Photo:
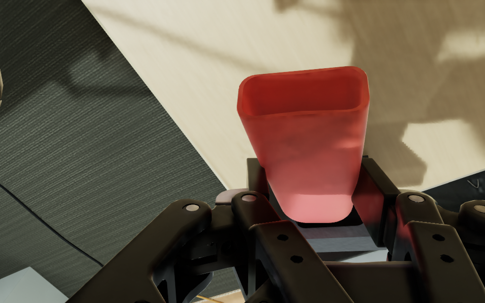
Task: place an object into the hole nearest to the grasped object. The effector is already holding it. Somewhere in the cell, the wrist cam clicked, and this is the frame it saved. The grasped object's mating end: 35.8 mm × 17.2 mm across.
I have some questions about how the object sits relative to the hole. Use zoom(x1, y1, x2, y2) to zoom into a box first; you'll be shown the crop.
zoom(170, 30, 410, 270)
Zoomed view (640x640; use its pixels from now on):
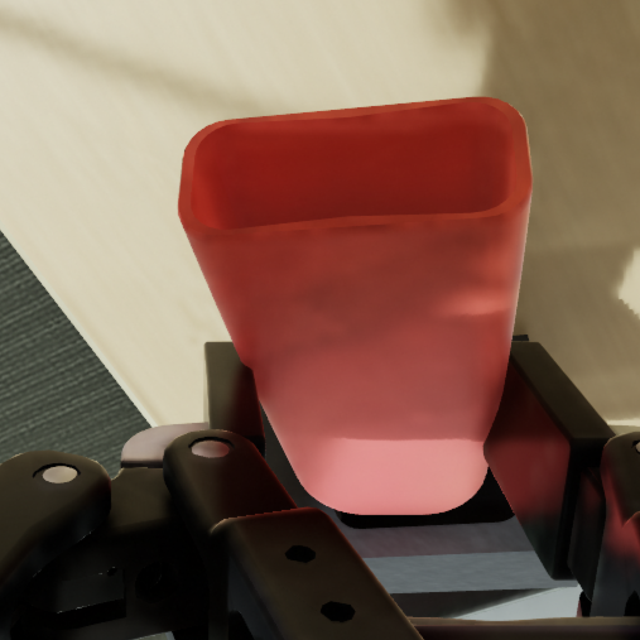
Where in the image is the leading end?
[394, 483]
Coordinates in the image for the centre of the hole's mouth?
[424, 481]
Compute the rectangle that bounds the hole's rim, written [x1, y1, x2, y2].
[332, 435, 522, 528]
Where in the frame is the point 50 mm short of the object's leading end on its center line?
[377, 372]
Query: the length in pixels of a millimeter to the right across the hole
4.9
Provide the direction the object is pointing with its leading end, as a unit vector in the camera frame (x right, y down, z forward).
[0.22, 0.50, 0.84]
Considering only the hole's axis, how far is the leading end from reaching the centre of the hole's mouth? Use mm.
1 mm
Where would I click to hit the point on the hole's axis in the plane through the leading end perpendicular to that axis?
[424, 478]
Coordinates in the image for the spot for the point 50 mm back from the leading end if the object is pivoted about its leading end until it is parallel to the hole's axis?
[370, 356]
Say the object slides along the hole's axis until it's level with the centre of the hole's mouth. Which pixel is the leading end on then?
[394, 485]
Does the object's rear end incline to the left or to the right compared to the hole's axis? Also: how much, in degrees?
right, 1 degree
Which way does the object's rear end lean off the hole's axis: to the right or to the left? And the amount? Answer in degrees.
right, 1 degree
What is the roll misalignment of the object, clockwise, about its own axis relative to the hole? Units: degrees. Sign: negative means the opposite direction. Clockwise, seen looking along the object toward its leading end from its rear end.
2
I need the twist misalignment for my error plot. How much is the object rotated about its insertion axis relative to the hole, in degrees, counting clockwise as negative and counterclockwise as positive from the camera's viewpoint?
-2°
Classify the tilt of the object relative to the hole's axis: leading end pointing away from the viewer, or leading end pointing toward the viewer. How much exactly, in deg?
away, 4 degrees
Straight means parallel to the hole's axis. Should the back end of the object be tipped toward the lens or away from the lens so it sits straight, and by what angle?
Away from the lens, 4°
